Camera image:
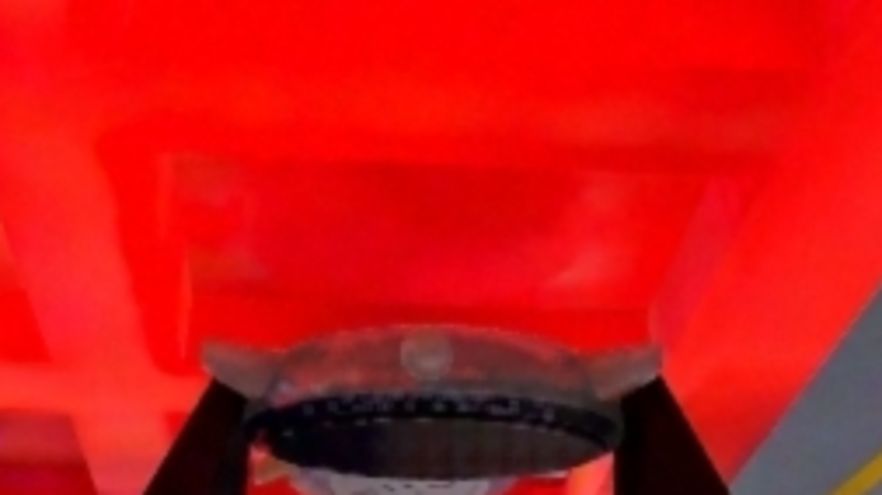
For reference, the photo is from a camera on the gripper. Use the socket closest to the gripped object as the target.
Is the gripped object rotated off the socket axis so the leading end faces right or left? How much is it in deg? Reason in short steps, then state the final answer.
Leading end at (433, 356)
10 mm back along its center line: (432, 443)
If it were straight, that would be at (433, 438)
The difference has a component of 0.7 px left
At about 8.86 px/mm, that's 0.7 / 8.86 = 0.1 mm
Its rear end leans asin(0.1 / 10) = 1° that way, so its leading end points right
Answer: right, 1°
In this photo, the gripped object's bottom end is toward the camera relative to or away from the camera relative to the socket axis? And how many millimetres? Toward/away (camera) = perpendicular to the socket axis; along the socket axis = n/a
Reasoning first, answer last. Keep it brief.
Leading end at (433, 356), socket at (436, 282)
Gap along the axis ≈ 13.0 mm
Pushed straight in, it lands at (433, 258)
Its miss has a component of 24.1 px toward the camera
Scale that way ≈ 3.86 px/mm
Offset = 24.1 / 3.86 = 6.2 mm
Answer: toward, 6.2 mm
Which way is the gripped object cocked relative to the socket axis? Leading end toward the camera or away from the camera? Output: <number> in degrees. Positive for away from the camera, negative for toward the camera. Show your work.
If it were straight, the gripped object would be seen about 65° from end-on
It's seen about 75° from end-on
Its rear end leans 75 - 65 = 10° away from the camera, so its leading end points toward the camera
Answer: -10
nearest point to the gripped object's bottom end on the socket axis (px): (436, 378)
